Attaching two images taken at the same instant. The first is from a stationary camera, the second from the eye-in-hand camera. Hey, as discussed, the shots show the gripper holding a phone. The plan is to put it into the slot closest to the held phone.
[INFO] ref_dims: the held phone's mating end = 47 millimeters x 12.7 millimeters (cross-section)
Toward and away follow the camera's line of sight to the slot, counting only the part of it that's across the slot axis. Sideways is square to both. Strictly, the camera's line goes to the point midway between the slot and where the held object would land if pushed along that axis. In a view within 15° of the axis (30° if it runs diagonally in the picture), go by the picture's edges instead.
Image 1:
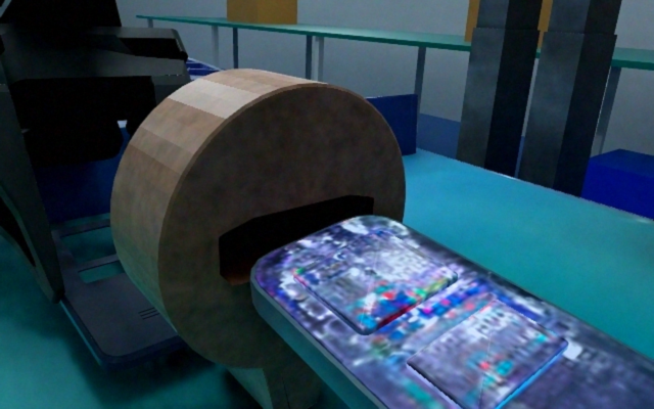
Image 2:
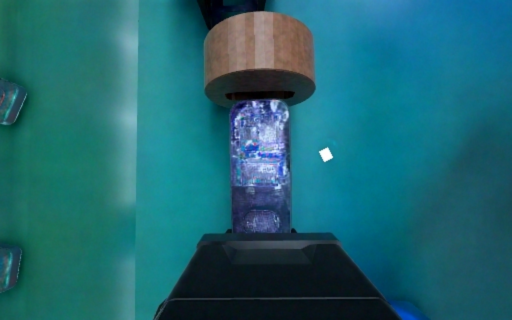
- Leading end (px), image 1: [309, 247]
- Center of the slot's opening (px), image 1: [304, 235]
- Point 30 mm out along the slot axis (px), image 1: [381, 279]
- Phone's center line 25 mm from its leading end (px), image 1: [371, 292]
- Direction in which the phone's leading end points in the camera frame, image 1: [-0.62, -0.37, 0.69]
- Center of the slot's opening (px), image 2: [259, 95]
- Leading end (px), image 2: [259, 100]
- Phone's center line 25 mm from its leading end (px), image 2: [260, 132]
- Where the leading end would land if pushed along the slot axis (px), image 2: [259, 96]
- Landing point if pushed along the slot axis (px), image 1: [303, 243]
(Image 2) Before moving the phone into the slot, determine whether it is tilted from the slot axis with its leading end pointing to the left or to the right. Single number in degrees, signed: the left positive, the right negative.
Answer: -1
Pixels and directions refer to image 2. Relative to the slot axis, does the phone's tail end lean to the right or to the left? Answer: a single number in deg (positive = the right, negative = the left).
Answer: -1
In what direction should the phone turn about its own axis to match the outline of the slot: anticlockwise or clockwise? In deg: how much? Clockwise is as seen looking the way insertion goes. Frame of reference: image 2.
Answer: 8 deg clockwise
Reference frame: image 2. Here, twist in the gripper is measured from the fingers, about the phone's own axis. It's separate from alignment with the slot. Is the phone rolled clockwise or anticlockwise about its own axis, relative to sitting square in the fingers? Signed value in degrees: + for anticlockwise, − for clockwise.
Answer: 9
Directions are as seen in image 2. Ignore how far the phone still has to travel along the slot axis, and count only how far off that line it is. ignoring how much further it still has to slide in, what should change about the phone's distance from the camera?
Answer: make it closer
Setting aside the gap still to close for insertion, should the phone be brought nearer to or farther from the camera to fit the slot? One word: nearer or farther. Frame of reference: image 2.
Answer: nearer
